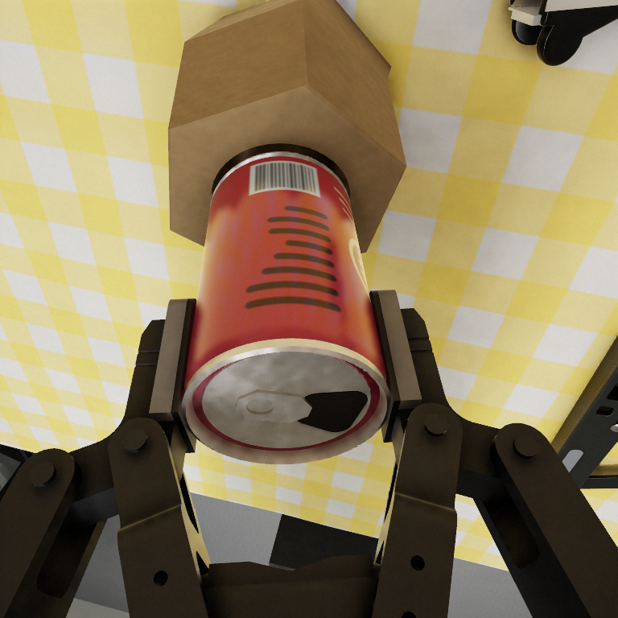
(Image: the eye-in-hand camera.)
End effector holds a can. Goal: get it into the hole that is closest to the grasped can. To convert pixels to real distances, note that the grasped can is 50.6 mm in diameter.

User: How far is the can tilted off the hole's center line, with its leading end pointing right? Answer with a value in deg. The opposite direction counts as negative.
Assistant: -1

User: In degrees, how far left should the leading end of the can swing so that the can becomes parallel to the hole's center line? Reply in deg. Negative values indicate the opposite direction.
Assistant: -1

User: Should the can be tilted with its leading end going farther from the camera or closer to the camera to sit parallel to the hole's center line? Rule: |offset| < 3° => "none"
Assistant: Closer

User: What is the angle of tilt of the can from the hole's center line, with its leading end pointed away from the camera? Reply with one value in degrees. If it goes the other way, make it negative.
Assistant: 11

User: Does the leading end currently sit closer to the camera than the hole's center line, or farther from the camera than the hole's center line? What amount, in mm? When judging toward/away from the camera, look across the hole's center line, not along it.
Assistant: Closer, 3.5 mm
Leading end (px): (281,214)
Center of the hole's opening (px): (281,201)
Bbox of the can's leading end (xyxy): [211, 149, 349, 266]
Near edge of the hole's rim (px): (280,143)
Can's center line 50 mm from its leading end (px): (284,311)
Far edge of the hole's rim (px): (282,246)
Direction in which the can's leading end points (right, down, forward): [-0.06, -0.71, 0.70]
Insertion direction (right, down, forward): [-0.04, -0.83, 0.56]
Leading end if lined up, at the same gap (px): (281,220)
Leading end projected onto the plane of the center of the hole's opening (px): (280,194)
